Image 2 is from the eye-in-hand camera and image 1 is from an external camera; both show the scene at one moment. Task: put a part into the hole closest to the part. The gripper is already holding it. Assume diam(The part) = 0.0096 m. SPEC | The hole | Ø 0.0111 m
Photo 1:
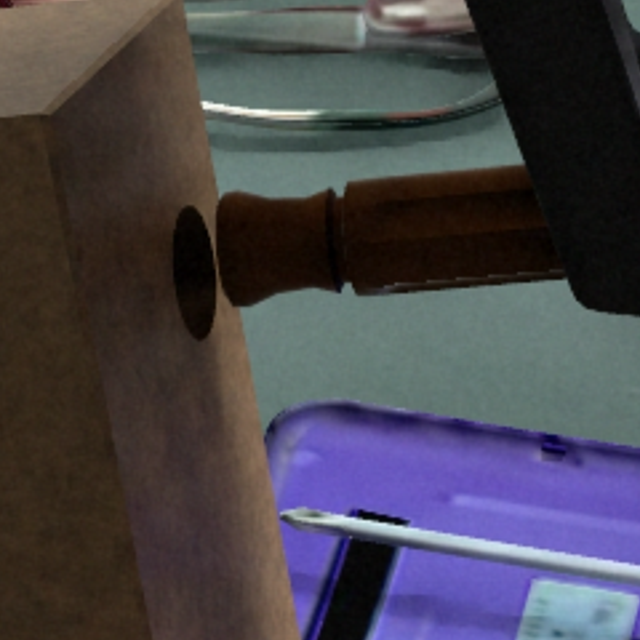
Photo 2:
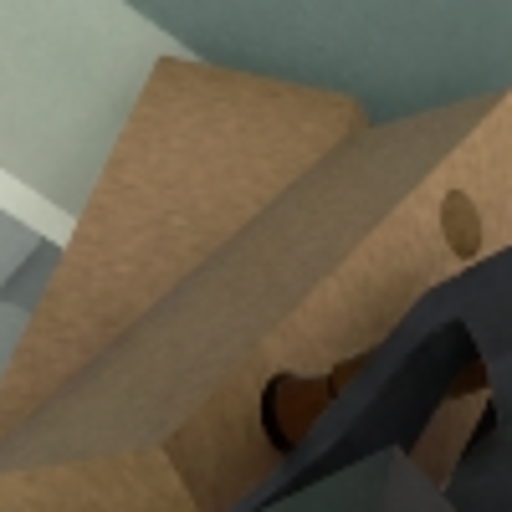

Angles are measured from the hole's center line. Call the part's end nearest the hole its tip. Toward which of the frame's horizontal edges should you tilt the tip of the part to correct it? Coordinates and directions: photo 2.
Toward the top edge

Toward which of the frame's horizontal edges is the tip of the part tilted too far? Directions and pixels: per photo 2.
Toward the bottom edge

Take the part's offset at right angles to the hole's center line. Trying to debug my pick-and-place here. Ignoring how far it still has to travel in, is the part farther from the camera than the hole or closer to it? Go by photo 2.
Closer
